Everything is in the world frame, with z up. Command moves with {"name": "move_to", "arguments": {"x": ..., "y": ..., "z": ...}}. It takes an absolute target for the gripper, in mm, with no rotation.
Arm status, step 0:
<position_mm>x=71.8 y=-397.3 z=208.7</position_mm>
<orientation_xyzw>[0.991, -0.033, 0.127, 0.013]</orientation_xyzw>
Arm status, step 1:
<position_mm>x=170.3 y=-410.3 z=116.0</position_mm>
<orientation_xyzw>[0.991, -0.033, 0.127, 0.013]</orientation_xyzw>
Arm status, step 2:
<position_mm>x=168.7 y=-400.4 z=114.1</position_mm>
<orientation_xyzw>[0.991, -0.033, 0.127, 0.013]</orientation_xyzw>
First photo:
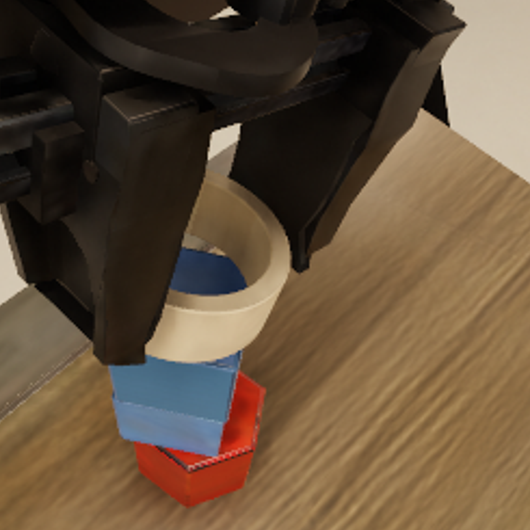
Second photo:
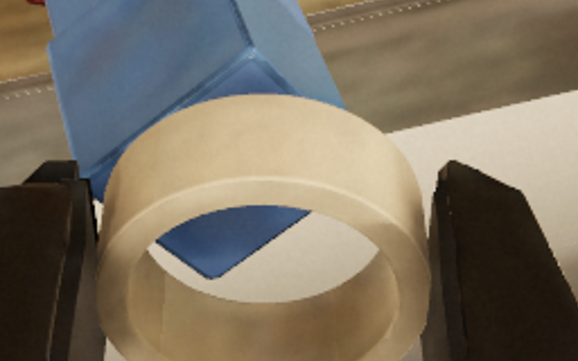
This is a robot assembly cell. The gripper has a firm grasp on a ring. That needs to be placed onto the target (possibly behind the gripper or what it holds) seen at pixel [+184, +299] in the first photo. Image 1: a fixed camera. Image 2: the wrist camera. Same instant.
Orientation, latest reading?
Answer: [0.991, -0.033, 0.127, 0.013]

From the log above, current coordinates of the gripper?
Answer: x=168.7 y=-400.4 z=114.1

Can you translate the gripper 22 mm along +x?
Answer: {"name": "move_to", "arguments": {"x": 190.7, "y": -400.4, "z": 114.1}}

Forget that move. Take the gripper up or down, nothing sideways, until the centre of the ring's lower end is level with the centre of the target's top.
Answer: {"name": "move_to", "arguments": {"x": 168.7, "y": -400.4, "z": 106.5}}
